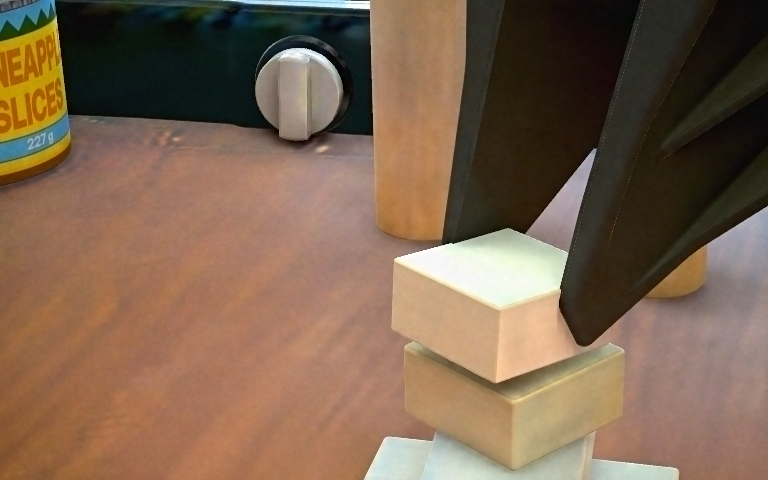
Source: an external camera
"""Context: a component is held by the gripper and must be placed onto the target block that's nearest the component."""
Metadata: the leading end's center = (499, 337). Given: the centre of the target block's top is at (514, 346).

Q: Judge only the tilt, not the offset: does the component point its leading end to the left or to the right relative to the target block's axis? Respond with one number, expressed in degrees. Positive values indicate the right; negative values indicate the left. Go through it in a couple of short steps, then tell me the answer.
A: Leading end at (499, 337)
10 mm back along its center line: (502, 288)
If it were straight, that would be at (499, 288)
The difference has a component of 3.0 px to the right
At about 5.42 px/mm, that's 3.0 / 5.42 = 0.6 mm
Its back end leans asin(0.6 / 10) = 3° that way, so its leading end points to the left
=> -3

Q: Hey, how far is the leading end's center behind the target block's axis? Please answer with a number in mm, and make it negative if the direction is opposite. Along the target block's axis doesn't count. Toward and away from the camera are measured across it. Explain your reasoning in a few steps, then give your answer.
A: Leading end at (499, 337), target block at (514, 346)
Gap along the axis ≈ 3.5 mm
Pushed straight on, it lands at (499, 353)
Its miss has a component of 7.0 px toward the viewer
Scale that way ≈ 2.43 px/mm
Offset = 7.0 / 2.43 = 2.9 mm
=> -2.9

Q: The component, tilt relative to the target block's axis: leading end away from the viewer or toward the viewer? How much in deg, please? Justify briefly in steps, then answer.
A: If it were straight, the component would be seen about 63° from end-on
It's seen about 66° from end-on
Its back end leans 66 - 63 = 3° away from the viewer, so its leading end points toward the viewer
=> 3° toward

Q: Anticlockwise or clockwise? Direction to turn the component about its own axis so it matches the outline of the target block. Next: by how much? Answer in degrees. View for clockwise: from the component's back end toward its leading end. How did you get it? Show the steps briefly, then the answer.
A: Across its leading end, its midline runs from (440, 356) to (555, 319)
Matched to the target block, that would run from (441, 357) to (554, 318)
So it's rolled about 1° clockwise
=> 1° anticlockwise

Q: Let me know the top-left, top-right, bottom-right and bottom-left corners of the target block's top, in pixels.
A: (400, 345), (513, 298), (629, 348), (515, 402)

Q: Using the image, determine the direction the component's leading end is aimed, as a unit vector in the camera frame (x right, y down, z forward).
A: [-0.03, 0.94, 0.35]

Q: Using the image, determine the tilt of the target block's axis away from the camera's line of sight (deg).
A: 63

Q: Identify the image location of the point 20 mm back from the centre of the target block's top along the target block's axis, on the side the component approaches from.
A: (515, 250)
